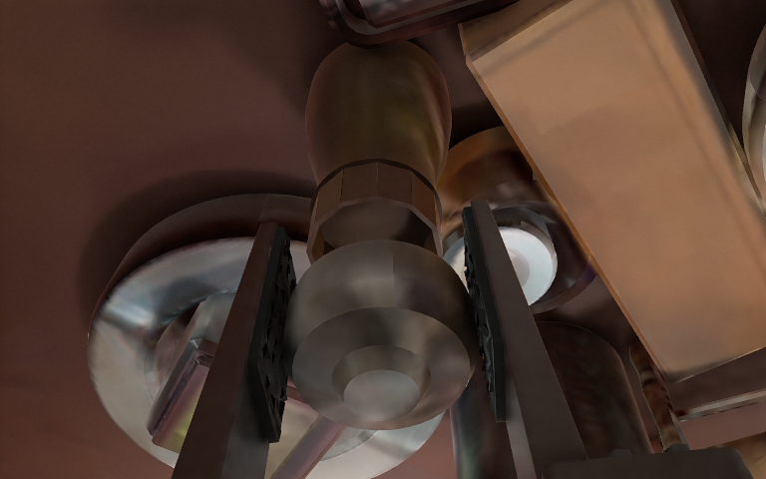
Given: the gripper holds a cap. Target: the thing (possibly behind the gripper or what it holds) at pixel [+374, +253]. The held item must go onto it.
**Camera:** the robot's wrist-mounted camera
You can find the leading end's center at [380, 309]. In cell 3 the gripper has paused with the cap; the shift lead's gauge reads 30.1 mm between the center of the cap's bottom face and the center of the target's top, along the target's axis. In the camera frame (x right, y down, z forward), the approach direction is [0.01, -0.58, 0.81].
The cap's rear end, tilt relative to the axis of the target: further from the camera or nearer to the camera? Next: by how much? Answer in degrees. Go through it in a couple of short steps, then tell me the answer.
Leading end at [380, 309]
20 mm back along its center line: [381, 373]
If it were straight, that would be at [379, 372]
The difference has a component of 1.5 px further from the camera
At about 3.37 px/mm, that's 1.5 / 3.37 = 0.4 mm
Its rear end leans asin(0.4 / 20) = 1° that way, so its leading end points nearer to the camera
So: Further, 1°

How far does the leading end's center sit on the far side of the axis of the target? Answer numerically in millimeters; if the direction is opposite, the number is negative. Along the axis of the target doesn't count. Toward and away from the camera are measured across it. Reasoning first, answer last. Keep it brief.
Leading end at [380, 309], target at [374, 253]
Gap along the axis ≈ 30.1 mm
Pushed straight on, it lands at [381, 234]
Its miss has a component of 19.1 px nearer to the camera
Scale that way ≈ 3.03 px/mm
Offset = 19.1 / 3.03 = 6.3 mm
So: -6.3

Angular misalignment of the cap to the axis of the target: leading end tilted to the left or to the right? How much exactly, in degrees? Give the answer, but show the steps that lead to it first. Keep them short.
Leading end at [380, 309]
20 mm back along its center line: [381, 373]
If it were straight, that would be at [379, 372]
The difference has a component of 2.4 px to the right
At about 4.76 px/mm, that's 2.4 / 4.76 = 0.5 mm
Its rear end leans asin(0.5 / 20) = 1° that way, so its leading end points to the left
So: Left, 1°

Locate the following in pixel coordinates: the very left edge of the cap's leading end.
[290, 308]

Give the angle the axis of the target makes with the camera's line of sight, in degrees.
37°

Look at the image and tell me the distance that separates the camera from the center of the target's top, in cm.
20.0 cm

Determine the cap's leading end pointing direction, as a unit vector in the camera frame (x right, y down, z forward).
[-0.02, -0.60, 0.80]
